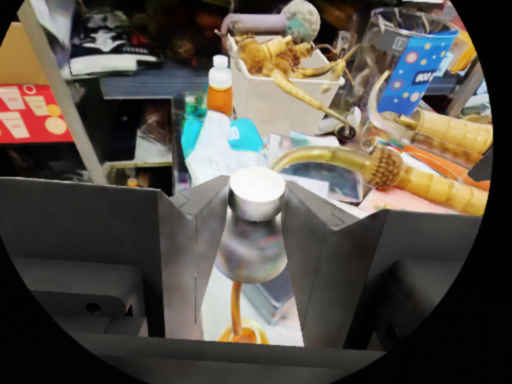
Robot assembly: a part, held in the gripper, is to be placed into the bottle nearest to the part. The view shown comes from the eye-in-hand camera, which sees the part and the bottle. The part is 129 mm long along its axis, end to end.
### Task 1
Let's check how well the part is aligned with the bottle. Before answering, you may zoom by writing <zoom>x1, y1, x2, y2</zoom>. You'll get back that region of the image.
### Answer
<zoom>200, 284, 300, 384</zoom>
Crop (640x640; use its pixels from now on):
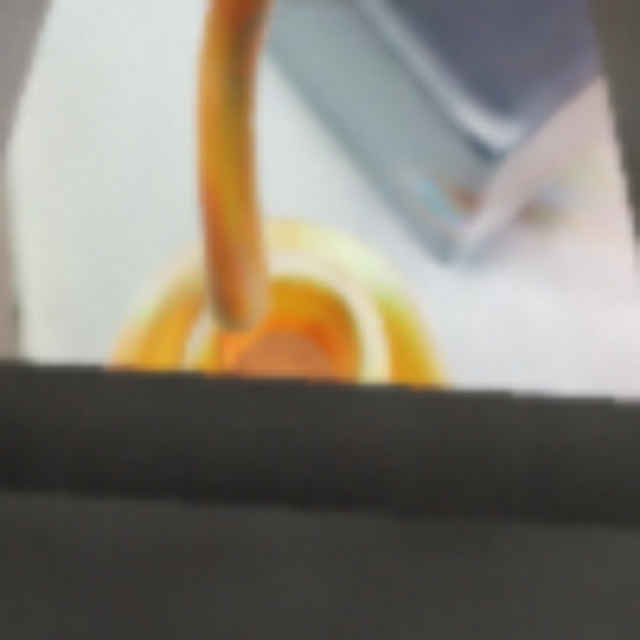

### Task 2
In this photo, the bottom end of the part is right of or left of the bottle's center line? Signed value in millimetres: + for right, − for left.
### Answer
-6.5

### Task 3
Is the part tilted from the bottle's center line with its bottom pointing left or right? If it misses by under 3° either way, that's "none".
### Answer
none

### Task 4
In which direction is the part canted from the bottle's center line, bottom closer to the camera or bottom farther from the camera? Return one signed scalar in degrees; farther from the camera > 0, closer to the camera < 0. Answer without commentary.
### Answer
-7

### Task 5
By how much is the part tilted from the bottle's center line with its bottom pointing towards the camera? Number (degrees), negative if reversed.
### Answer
+7

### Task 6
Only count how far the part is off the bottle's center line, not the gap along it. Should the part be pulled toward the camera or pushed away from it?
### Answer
pulled

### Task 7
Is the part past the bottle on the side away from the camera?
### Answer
Yes
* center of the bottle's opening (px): [292, 347]
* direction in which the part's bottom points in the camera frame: [-0.09, 0.77, 0.64]
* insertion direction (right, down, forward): [-0.10, 0.68, 0.72]
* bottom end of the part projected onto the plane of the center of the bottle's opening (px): [236, 321]
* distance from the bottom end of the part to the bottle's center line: 6.6 mm
